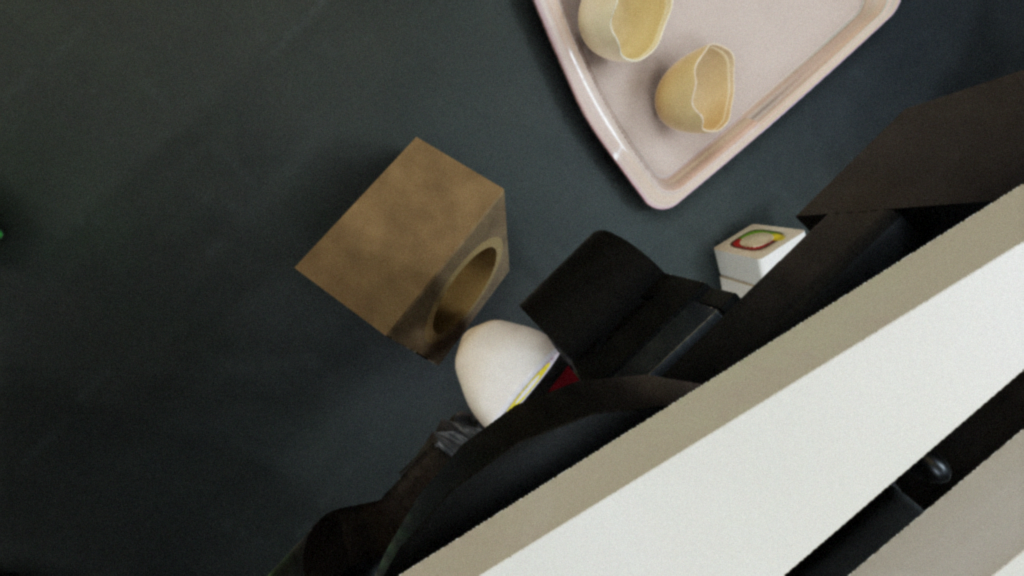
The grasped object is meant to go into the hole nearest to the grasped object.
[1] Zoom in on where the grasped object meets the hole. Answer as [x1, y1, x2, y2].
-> [290, 150, 540, 400]
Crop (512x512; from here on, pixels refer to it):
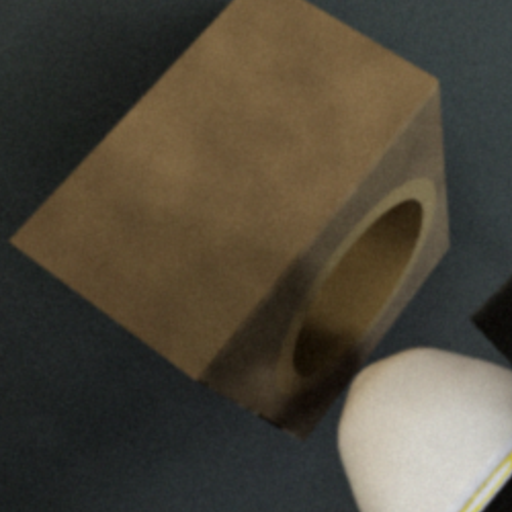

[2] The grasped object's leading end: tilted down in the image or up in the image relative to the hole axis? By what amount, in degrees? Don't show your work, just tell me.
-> Up, 6°

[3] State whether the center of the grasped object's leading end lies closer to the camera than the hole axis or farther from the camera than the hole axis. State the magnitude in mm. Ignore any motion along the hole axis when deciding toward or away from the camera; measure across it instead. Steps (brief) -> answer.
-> Leading end at [359, 375], hole at [361, 289]
Gap along the axis ≈ 9.3 mm
Pushed straight in, it lands at [320, 347]
Its miss has a component of 0.6 px closer to the camera
Scale that way ≈ 1.52 px/mm
Offset = 0.6 / 1.52 = 0.4 mm
Answer: Closer, 0.4 mm

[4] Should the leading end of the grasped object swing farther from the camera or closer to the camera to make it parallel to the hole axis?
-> Closer

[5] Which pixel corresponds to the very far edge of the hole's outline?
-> [381, 307]

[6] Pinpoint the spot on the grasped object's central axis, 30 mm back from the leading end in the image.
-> [480, 484]

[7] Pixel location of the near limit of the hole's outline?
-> [336, 265]

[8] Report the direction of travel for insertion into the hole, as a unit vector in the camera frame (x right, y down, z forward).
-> [-0.82, -0.54, 0.19]

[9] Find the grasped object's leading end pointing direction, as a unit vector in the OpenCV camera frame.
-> [-0.74, -0.61, 0.28]

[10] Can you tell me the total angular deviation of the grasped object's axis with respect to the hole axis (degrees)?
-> 8°
